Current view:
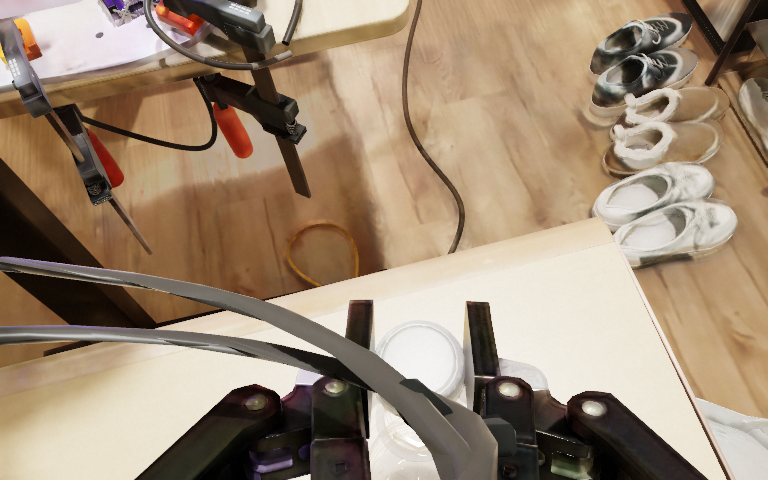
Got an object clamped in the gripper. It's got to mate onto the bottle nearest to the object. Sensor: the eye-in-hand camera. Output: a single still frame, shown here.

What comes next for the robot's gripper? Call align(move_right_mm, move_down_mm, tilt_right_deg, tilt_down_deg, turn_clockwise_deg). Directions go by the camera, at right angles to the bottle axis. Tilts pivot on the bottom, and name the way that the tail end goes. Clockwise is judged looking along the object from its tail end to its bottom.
align(0.5, 4.0, -1, -1, 0)
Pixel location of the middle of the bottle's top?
[419, 409]
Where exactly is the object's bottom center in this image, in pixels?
[418, 371]
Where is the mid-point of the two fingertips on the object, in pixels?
[418, 327]
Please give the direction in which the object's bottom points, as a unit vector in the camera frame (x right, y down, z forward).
[0.03, 0.45, 0.89]
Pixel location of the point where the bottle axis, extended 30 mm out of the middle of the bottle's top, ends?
[419, 385]
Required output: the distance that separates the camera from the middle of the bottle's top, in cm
23.8 cm
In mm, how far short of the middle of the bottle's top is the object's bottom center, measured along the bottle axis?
Unclear from nearly end-on: about 21 to 45 mm. A look from the side would settle it.
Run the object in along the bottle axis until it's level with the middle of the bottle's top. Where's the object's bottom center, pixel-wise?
[418, 397]
